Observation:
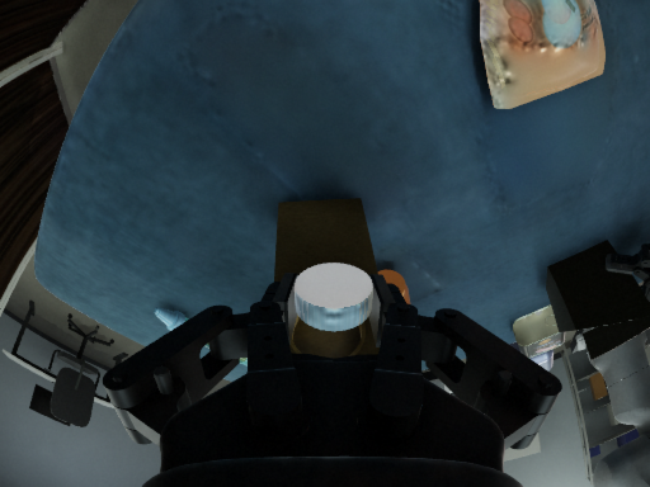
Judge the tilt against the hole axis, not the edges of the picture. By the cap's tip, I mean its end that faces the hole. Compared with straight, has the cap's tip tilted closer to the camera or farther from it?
Closer to the camera.
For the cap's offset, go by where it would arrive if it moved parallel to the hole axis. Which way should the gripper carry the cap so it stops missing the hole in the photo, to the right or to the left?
It should carry it to the left.
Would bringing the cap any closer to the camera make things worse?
No
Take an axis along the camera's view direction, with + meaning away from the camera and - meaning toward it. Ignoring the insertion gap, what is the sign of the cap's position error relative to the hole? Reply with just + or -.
+
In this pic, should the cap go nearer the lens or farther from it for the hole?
Nearer
